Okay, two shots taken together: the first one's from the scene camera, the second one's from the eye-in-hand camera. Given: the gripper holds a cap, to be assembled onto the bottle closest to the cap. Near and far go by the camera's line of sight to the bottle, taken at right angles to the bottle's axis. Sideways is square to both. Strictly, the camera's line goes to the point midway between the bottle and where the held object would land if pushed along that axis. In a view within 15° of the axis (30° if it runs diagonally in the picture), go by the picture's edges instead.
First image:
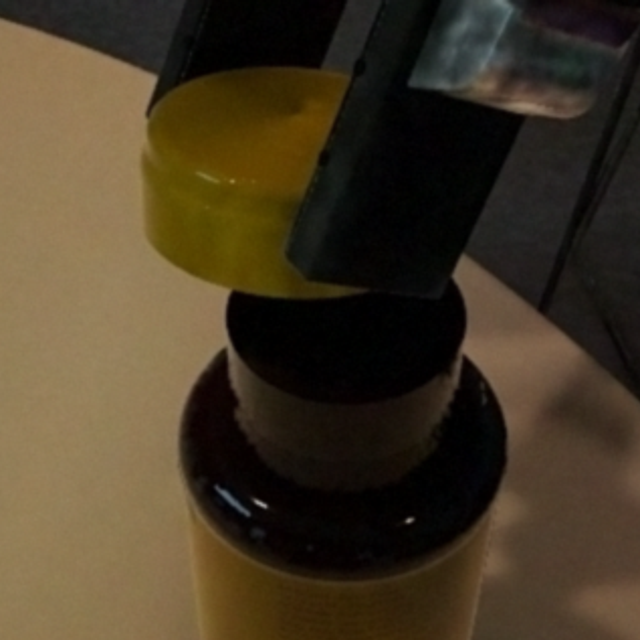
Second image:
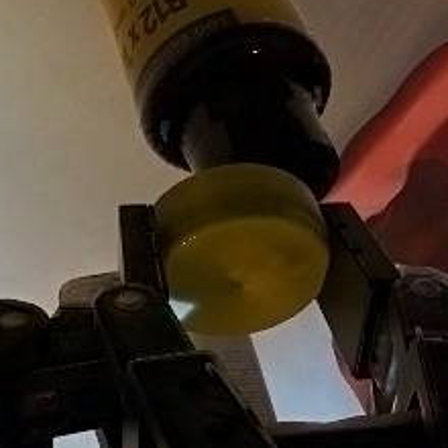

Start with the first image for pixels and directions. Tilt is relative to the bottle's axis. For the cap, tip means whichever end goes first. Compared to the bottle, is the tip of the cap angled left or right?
Left.
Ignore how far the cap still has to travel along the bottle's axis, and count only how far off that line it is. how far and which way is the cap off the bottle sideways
8.2 mm left
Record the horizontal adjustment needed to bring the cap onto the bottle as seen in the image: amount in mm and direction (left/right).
8.2 mm right
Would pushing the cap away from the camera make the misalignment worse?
Yes
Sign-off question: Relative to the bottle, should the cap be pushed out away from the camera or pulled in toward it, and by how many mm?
In toward the camera, 9.8 mm
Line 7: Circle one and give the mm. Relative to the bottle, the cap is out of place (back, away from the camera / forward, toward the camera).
Back, away from the camera, 9.8 mm
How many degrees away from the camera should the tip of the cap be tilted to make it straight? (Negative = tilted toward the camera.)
13°
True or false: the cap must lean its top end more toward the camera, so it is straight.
True
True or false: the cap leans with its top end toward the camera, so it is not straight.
False
